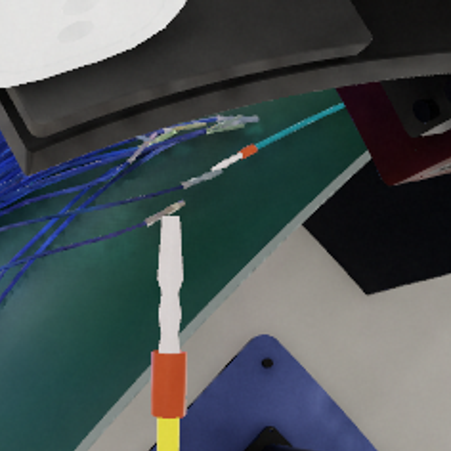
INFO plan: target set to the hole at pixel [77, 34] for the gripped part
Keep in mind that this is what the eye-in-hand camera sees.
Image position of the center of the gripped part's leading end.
(171, 216)
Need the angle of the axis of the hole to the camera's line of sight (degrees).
61°
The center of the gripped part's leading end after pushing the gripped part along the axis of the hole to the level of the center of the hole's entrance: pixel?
(91, 66)
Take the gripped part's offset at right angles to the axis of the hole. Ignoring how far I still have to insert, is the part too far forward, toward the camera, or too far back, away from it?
It's too far back.
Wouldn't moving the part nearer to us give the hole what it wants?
Yes
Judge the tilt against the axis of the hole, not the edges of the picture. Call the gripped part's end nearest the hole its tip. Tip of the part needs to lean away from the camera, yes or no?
Yes
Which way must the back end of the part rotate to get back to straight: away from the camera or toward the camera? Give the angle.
Toward the camera, 5°
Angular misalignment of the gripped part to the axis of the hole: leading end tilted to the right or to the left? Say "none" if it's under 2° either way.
Right
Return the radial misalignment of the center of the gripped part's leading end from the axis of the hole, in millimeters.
6.9 mm
